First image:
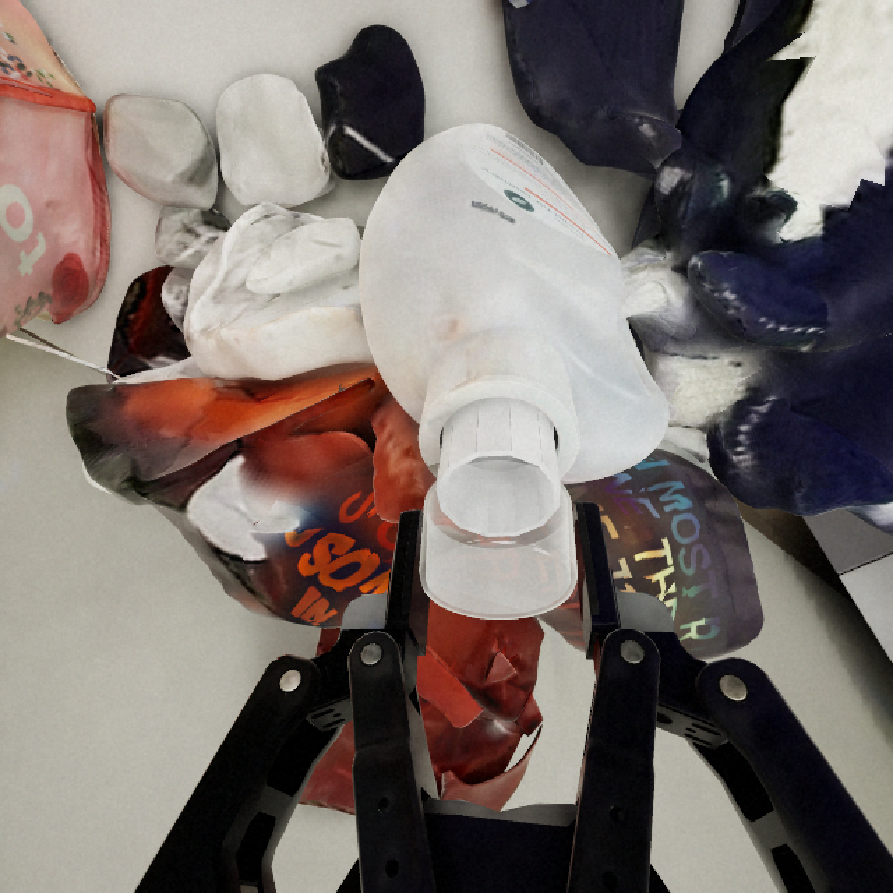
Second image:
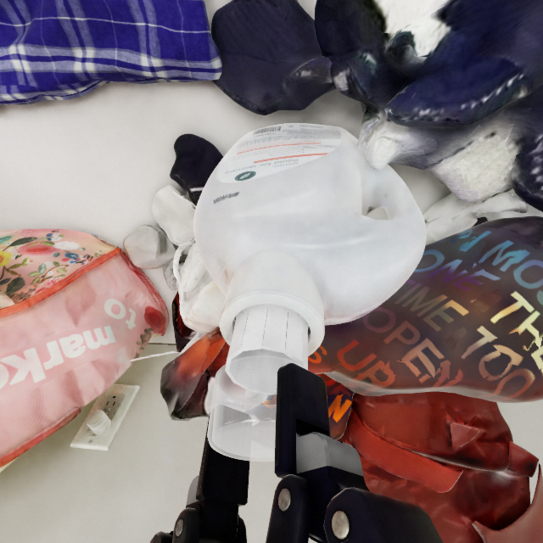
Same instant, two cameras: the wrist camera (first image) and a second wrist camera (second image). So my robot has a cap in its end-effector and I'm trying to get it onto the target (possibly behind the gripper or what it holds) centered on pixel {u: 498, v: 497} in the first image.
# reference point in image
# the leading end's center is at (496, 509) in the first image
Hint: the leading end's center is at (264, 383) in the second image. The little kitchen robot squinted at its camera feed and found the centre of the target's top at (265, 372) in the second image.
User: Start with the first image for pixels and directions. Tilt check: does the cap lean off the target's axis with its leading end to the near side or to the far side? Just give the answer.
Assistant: Near side
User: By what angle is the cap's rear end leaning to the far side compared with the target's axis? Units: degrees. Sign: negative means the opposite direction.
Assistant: 5.7
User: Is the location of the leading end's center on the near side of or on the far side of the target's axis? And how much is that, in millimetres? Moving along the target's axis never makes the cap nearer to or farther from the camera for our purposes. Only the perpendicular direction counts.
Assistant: 0 mm
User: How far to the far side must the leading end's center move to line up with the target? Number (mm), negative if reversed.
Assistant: 0
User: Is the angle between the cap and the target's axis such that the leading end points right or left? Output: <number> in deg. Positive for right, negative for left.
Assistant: -0.9
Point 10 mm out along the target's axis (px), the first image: (498, 521)
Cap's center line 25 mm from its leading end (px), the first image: (497, 582)
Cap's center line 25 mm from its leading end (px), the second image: (262, 441)
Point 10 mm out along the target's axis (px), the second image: (263, 392)
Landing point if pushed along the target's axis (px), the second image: (265, 373)
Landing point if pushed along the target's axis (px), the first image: (496, 498)
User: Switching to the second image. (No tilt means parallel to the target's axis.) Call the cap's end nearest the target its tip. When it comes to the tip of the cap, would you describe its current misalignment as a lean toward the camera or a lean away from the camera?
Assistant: Toward
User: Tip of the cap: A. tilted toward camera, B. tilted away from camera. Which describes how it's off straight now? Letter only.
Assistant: A
